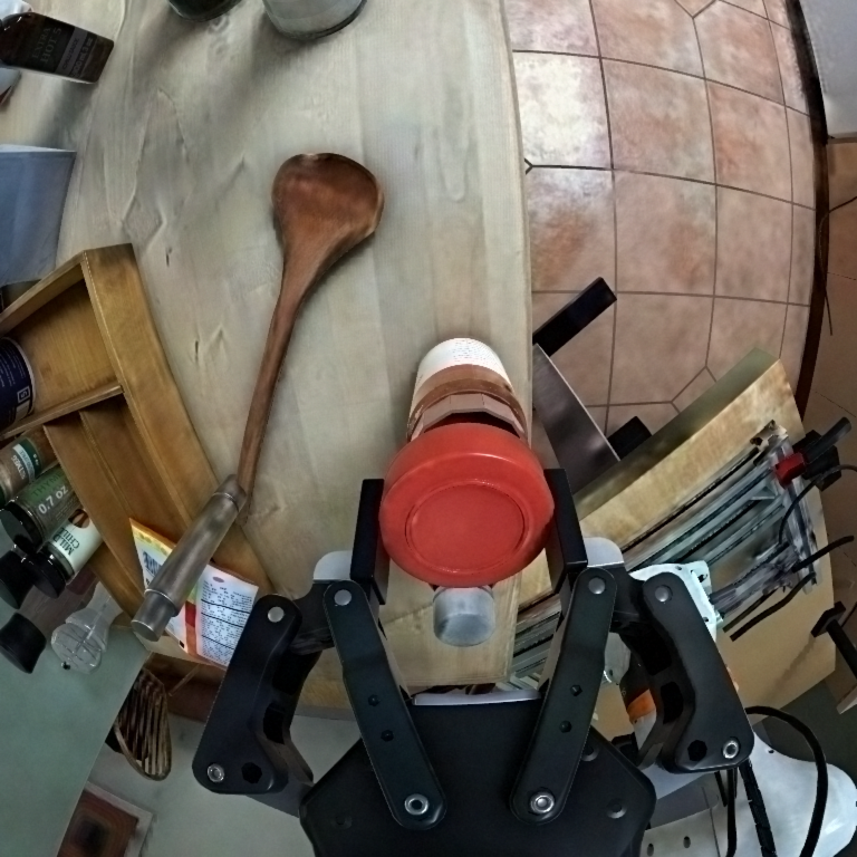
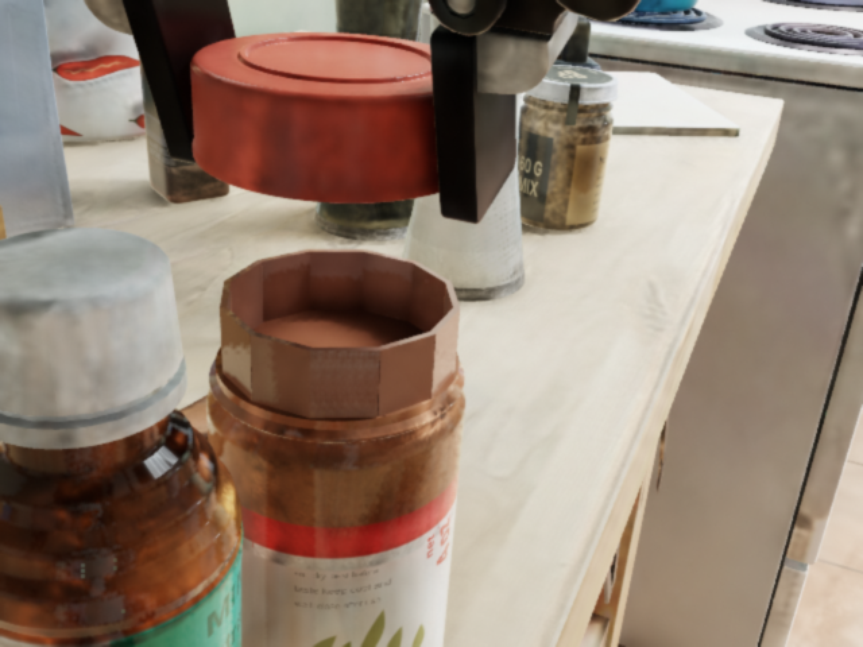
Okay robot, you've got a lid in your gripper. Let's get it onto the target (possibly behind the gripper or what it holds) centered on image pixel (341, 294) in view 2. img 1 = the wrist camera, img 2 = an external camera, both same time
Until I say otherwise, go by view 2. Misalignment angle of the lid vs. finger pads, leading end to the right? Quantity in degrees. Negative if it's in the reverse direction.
-1
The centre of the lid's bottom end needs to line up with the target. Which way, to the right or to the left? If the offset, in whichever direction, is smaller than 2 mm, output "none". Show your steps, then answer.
Leading end at (338, 154), target at (341, 294)
Gap along the axis ≈ 28.0 mm
Pushed straight on, it lands at (336, 283)
Its miss has a component of 5.2 px to the left
Scale that way ≈ 4.81 px/mm
Offset = 5.2 / 4.81 = 1.1 mm
Answer: none
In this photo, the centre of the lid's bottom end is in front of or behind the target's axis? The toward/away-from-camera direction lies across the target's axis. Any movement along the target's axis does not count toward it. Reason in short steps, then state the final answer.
View 2: leading end at (338, 154), target at (341, 294)
View 1: leading end at (464, 495), target at (470, 463)
Let g be the gap along the axis, d the offset away from view 2's camera, and s the offset to the right in view 2
s ≈ -1.1 mm
In view 2 it looks 27.6 mm out along the axis: 0.9 g + 0.43 d = 27.6
In view 1 it looks 10.8 mm out along the axis: 0.52 g - 0.78 d - 0.35 s = 10.8
Solving: g = 28.1 mm, d = 5.4 mm
Answer: Behind
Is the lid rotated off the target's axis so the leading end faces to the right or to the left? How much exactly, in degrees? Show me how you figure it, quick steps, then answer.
Leading end at (338, 154)
10 mm back along its center line: (339, 104)
If it were straight, that would be at (338, 104)
The difference has a component of 0.5 px to the right
At about 5.2 px/mm, that's 0.5 / 5.2 = 0.1 mm
Its back end leans asin(0.1 / 10) = 1° that way, so its leading end points to the left
Answer: Left, 1°
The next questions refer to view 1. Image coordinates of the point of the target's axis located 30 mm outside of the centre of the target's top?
(474, 508)
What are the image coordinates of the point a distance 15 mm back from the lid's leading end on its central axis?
(466, 523)
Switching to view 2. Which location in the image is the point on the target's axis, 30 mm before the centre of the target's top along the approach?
(343, 153)
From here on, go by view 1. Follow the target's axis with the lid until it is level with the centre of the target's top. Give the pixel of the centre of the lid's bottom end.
(461, 454)
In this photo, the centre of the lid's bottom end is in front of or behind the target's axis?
In front
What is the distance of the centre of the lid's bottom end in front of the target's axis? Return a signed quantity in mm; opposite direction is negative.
4.4
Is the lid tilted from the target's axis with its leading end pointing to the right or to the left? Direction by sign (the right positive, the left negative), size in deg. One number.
-1
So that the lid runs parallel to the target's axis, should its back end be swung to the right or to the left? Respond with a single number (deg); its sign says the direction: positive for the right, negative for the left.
-1
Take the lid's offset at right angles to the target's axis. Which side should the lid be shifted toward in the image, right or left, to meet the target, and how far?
Right, 3.3 mm
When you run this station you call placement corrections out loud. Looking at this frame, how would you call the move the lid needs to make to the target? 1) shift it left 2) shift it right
2
